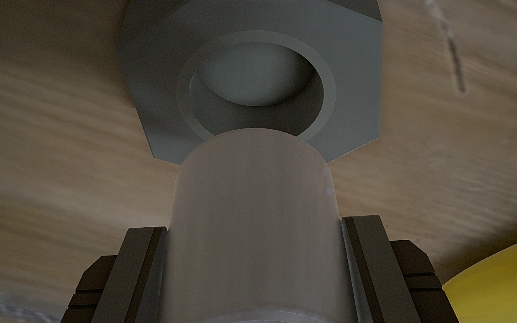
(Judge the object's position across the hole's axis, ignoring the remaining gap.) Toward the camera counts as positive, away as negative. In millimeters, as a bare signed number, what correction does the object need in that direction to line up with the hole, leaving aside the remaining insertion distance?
-3
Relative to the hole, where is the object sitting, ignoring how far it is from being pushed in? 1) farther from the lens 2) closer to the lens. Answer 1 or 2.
2
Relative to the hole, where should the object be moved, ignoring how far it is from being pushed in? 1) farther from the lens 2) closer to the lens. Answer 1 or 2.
1
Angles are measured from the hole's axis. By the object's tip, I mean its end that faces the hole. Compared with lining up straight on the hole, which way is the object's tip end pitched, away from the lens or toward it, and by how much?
Away from the lens, 7°
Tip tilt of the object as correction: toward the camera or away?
As correction, the tip should be tilted 7° toward the camera.
